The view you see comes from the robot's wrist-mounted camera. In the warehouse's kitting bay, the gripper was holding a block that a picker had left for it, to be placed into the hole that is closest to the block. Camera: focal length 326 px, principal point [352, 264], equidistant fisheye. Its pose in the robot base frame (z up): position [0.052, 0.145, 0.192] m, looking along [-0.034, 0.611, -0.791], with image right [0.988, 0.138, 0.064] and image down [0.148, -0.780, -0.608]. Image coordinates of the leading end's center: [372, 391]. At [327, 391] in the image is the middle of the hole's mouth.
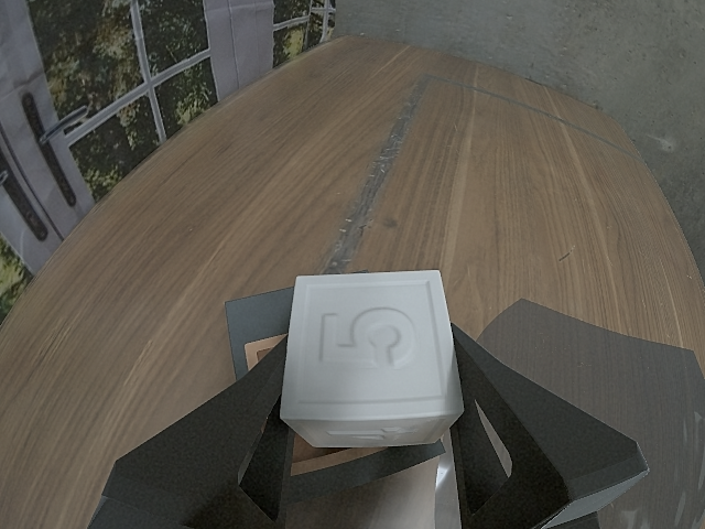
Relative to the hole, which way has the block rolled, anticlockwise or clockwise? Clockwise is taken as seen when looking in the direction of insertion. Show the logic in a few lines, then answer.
Across its leading end, its midline runs from [315, 391] to [430, 387]
Matched to the hole, that would run from [317, 408] to [425, 371]
So it's rolled about 18° clockwise
=> clockwise

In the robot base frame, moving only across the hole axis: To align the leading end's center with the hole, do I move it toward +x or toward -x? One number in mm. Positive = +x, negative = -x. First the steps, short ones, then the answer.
Move to the right ≈ -19.7 mm, along [1.00, -0.06, 0.00]
Move further from the camera ≈ -1.9 mm, along [0.06, 1.00, 0.00]
x: -19.7 × 1.0 + -1.9 × 0.06 = -19.8 mm
=> -19.8

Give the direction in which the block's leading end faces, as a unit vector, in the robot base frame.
[0.14, -0.04, -0.99]

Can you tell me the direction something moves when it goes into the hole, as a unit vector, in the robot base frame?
[0.00, 0.00, -1.00]

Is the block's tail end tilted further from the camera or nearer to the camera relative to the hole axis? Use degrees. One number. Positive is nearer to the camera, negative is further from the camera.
-2

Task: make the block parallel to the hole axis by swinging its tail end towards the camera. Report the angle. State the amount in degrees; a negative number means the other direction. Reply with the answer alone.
2
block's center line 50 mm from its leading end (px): [369, 338]
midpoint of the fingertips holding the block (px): [370, 341]
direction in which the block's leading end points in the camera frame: [0.07, 0.65, 0.75]
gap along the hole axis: 9.0 mm
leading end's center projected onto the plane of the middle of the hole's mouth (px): [370, 396]
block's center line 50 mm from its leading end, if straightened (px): [392, 346]
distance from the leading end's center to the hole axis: 19.8 mm
